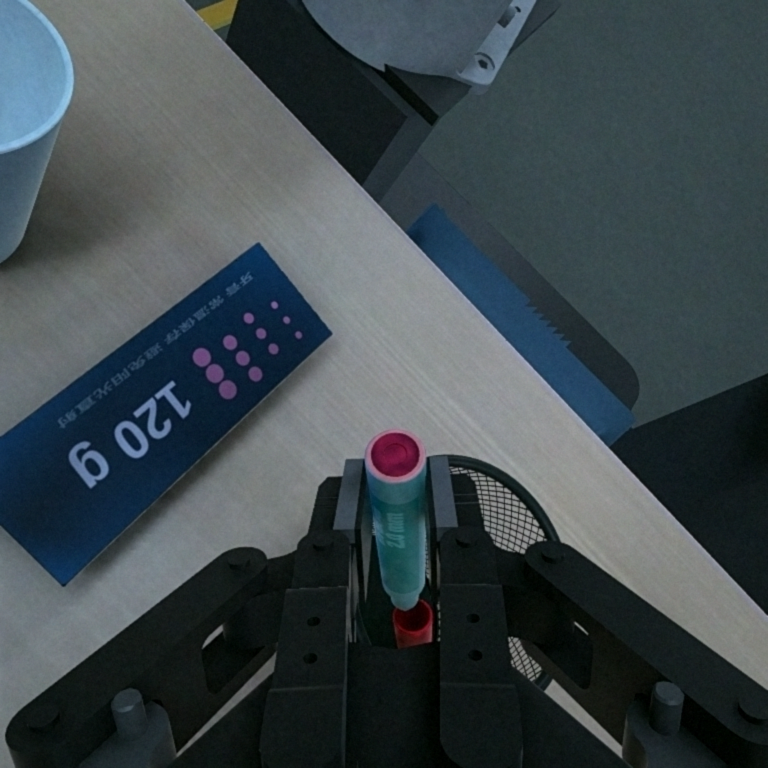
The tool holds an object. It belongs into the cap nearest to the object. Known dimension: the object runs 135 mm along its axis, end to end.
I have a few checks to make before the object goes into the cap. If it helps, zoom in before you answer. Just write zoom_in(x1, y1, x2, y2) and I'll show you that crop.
zoom_in(350, 530, 450, 630)
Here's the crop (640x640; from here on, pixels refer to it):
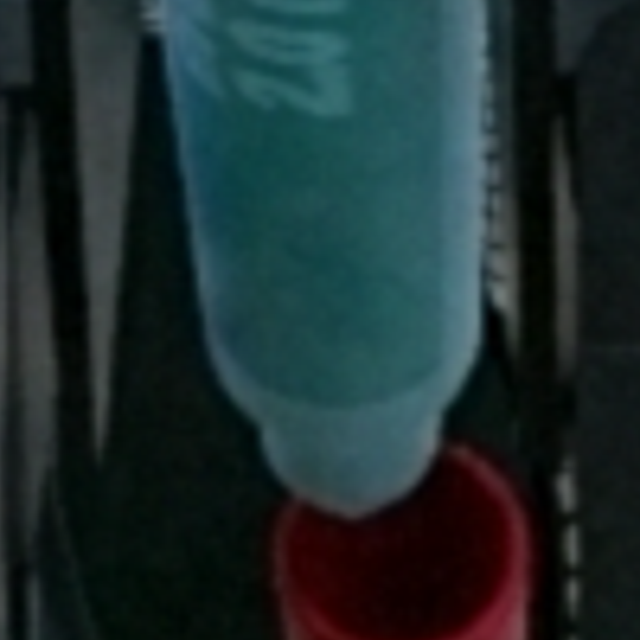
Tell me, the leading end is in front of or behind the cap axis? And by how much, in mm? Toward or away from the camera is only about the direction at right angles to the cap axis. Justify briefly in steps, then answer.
Leading end at x=354, y=492, cap at x=401, y=545
Gap along the axis ≈ 3.5 mm
Pushed straight in, it lands at x=356, y=519
Its miss has a component of 28.8 px away from the viewer
Scale that way ≈ 14.12 px/mm
Offset = 28.8 / 14.12 = 2.0 mm
Answer: Behind, 2.0 mm
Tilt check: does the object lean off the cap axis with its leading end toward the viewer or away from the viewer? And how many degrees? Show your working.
If it were straight, the object would be seen about 29° from end-on
It's seen about 16° from end-on
Its tail end leans 29 - 16 = 13° toward the viewer, so its leading end points away from the viewer
Answer: Away, 13°
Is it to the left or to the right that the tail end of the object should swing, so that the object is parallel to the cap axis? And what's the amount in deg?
0°
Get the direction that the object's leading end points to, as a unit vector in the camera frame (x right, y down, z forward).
[0.04, 0.56, 0.83]
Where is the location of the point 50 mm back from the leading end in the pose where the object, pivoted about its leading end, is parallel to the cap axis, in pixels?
x=322, y=51
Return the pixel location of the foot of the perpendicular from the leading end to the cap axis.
x=399, y=519
